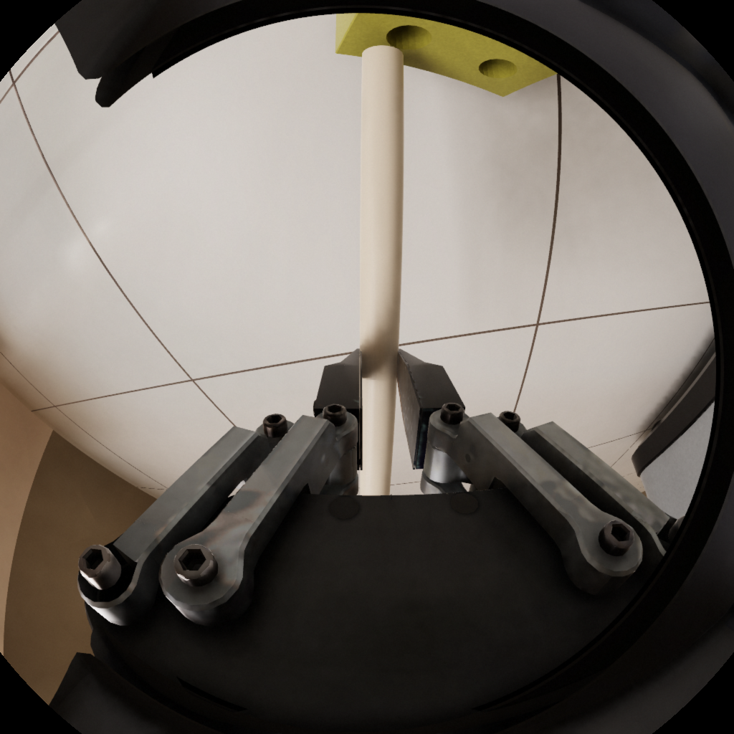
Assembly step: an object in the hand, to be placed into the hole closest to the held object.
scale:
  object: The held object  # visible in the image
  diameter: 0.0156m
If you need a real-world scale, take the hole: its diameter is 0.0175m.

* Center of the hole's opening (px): (409,37)
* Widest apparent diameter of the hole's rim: 46 px
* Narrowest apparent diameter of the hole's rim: 24 px
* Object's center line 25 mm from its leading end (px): (382,106)
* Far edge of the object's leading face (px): (383,64)
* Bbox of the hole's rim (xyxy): [386, 25, 431, 49]
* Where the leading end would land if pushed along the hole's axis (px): (381,40)
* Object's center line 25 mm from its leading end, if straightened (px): (384,104)
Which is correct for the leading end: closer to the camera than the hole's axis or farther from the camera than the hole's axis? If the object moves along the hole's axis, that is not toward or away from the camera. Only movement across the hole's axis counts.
Farther
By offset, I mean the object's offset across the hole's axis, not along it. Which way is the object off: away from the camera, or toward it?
away
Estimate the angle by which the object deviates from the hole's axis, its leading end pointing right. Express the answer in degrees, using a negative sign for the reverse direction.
+2
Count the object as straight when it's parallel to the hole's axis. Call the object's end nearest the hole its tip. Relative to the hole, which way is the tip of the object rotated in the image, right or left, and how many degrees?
Right, 2 degrees
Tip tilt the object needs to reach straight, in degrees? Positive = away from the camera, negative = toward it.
+4°
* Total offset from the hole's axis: 10.6 mm
